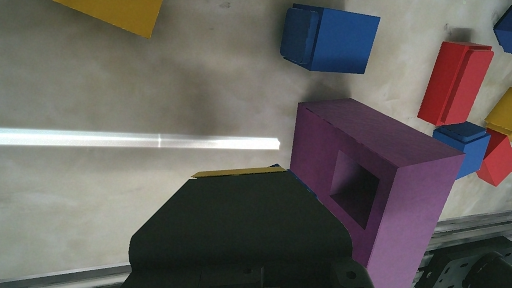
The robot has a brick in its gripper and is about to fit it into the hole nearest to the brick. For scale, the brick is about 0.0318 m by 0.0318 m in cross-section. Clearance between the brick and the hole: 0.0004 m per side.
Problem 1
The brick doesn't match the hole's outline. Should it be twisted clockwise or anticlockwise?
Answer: anticlockwise
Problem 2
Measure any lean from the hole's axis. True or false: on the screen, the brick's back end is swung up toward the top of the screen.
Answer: False
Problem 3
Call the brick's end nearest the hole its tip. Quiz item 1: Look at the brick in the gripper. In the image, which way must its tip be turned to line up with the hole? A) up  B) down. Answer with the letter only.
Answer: B
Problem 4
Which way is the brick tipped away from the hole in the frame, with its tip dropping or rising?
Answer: rising
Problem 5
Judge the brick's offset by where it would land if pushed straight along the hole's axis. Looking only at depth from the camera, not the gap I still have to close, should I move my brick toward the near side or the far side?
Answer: Toward the near side.
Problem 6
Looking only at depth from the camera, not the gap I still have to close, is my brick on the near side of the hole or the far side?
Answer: It's on the far side.
